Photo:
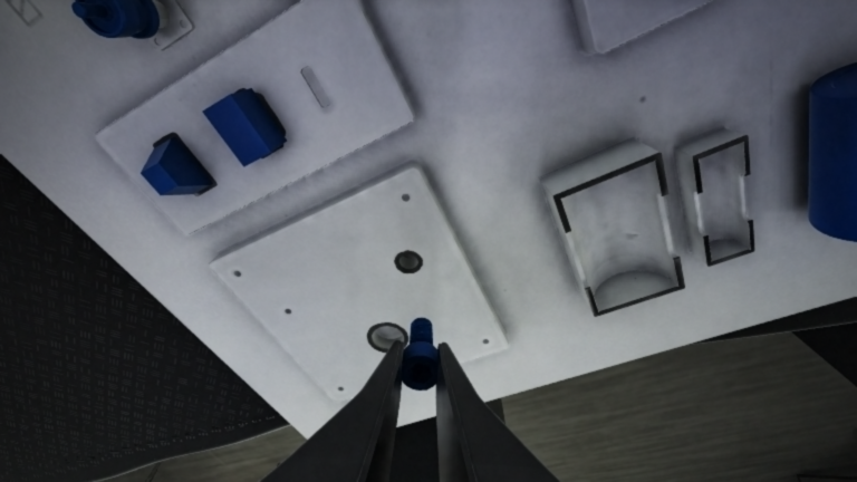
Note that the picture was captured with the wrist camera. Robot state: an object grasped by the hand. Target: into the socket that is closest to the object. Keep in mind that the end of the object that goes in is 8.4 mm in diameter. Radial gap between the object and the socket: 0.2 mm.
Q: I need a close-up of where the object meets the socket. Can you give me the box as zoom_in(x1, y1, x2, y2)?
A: zoom_in(290, 230, 500, 440)
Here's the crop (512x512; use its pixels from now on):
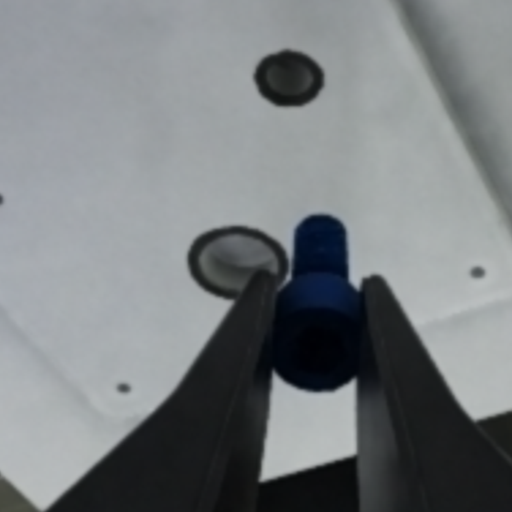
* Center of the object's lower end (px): [320, 235]
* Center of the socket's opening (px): [289, 79]
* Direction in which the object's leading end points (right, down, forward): [0.00, -0.29, 0.96]
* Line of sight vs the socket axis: 33°
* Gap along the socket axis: 35.7 mm
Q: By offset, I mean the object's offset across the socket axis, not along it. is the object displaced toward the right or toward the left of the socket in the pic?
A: toward the right
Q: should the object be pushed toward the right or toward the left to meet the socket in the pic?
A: toward the left
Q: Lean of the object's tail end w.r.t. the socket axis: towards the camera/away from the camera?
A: Towards
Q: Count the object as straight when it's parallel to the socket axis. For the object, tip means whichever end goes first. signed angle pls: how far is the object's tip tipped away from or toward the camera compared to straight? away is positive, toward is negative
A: +13°
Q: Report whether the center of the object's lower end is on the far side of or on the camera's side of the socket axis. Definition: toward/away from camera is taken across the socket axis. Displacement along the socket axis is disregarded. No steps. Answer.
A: Far side
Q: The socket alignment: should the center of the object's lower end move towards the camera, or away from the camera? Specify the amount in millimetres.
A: Towards, 5.0 mm
